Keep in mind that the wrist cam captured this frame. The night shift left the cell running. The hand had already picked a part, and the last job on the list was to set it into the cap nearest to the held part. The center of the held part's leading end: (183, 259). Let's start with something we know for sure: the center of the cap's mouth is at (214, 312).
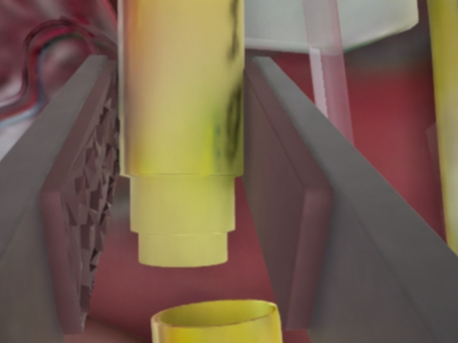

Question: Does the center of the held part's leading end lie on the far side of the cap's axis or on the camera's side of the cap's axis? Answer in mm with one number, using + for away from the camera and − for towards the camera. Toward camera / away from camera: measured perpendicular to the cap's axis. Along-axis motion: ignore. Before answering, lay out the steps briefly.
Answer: Leading end at (183, 259), cap at (214, 312)
Gap along the axis ≈ 10.2 mm
Pushed straight in, it lands at (188, 312)
Its miss has a component of 2.4 px away from the camera
Scale that way ≈ 1.1 px/mm
Offset = 2.4 / 1.1 = 2.2 mm
Answer: +2.2

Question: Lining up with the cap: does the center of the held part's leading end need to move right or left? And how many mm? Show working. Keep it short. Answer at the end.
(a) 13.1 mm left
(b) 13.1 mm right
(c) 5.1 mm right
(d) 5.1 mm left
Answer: Leading end at (183, 259), cap at (214, 312)
Gap along the axis ≈ 10.2 mm
Pushed straight in, it lands at (188, 312)
Its miss has a component of 26.7 px left
Scale that way ≈ 5.23 px/mm
Offset = 26.7 / 5.23 = 5.1 mm
Answer: c

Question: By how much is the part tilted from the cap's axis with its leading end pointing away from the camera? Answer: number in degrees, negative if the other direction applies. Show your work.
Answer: Leading end at (183, 259)
30 mm back along its center line: (181, 105)
If it were straight, that would be at (169, 107)
The difference has a component of 1.8 px towards the camera
At about 1.21 px/mm, that's 1.8 / 1.21 = 1.5 mm
Its rear end leans asin(1.5 / 30) = 3° that way, so its leading end points away from the camera
Answer: +3

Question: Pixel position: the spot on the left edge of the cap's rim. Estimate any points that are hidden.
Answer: (158, 318)

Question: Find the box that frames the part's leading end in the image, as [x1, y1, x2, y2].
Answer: [138, 254, 227, 267]

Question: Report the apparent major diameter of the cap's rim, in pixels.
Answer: 111

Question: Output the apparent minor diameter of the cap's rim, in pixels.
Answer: 24

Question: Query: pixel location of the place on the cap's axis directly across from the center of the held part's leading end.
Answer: (209, 258)
